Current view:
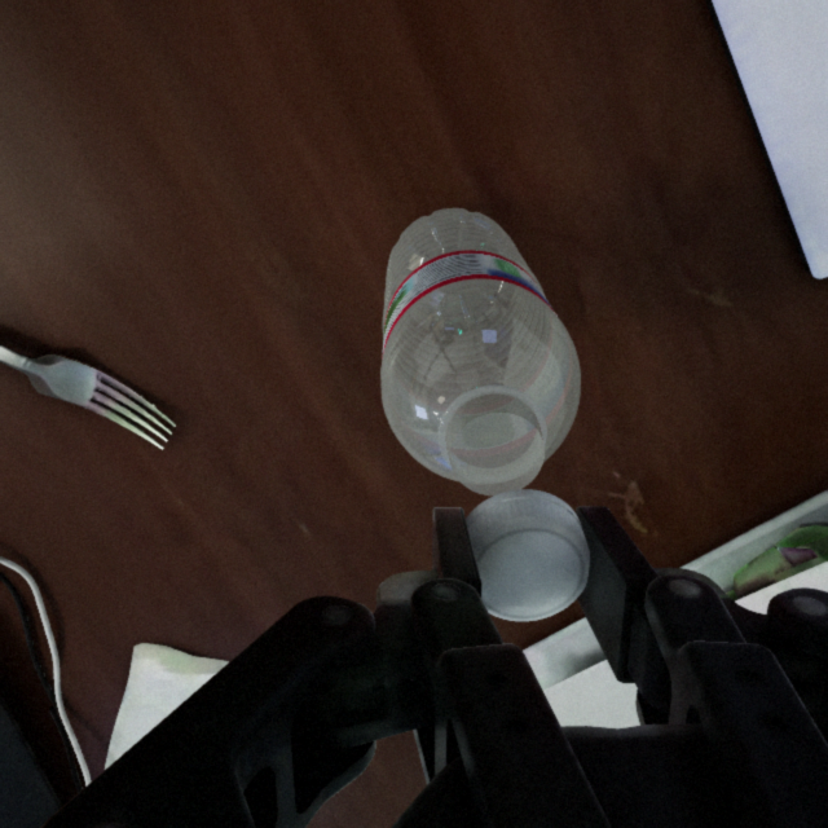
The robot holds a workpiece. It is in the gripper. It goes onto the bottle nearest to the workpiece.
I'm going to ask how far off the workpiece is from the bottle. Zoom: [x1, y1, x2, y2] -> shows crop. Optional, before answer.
[360, 370, 640, 650]
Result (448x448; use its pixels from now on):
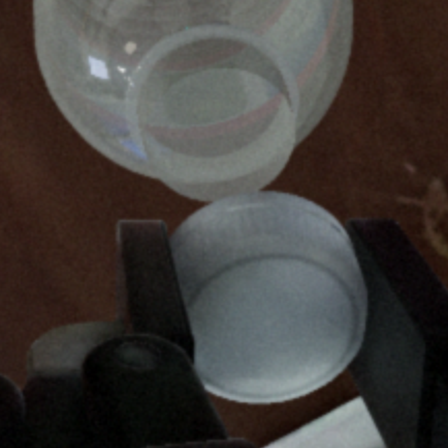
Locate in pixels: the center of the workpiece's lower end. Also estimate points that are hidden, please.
[255, 275]
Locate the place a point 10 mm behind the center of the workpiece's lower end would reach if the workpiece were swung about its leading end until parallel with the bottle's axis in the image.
[265, 319]
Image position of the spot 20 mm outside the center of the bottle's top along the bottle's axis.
[235, 202]
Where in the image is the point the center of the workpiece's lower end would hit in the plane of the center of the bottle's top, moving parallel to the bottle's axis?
[231, 178]
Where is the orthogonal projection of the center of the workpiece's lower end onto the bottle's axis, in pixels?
[242, 229]
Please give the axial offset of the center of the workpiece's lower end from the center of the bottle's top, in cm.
2.73
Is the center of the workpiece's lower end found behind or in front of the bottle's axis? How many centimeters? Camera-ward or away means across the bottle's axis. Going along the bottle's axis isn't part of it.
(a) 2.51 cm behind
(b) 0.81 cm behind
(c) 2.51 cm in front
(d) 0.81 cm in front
b
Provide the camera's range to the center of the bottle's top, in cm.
19.0 cm
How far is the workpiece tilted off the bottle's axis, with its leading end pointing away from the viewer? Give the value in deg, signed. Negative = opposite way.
-1
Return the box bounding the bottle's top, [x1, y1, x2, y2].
[143, 67, 295, 202]
